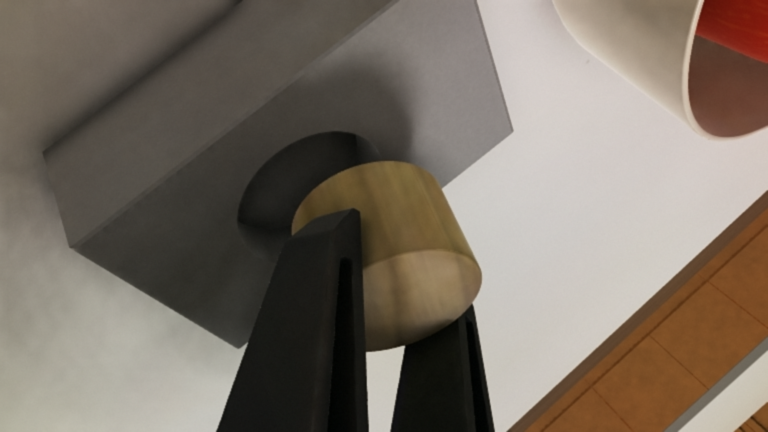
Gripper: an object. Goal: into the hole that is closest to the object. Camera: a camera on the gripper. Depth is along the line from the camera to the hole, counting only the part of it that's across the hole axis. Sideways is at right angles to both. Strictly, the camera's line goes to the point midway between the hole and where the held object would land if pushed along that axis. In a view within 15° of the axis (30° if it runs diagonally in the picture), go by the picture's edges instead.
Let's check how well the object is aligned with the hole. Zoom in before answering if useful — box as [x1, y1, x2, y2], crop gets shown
[170, 40, 490, 360]
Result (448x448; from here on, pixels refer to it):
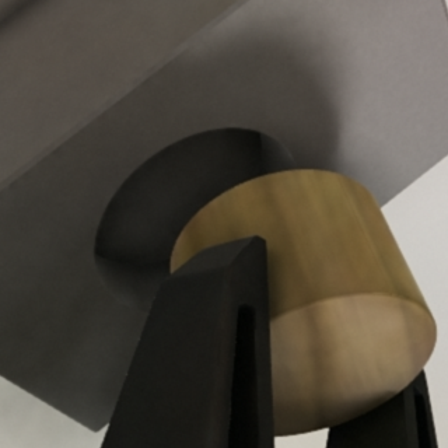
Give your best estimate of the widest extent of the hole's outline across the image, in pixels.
229 px
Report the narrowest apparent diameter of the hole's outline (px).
157 px
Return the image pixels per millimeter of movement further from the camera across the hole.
4.5
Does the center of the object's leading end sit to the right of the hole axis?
yes
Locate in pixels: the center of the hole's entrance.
(203, 226)
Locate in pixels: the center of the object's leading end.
(278, 249)
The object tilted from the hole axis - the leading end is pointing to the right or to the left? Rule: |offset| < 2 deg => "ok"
right
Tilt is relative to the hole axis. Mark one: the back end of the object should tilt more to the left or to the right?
right
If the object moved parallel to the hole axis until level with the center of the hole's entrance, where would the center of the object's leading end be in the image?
(239, 202)
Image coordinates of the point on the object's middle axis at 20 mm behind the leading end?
(319, 363)
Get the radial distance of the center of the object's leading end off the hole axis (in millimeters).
6.6 mm
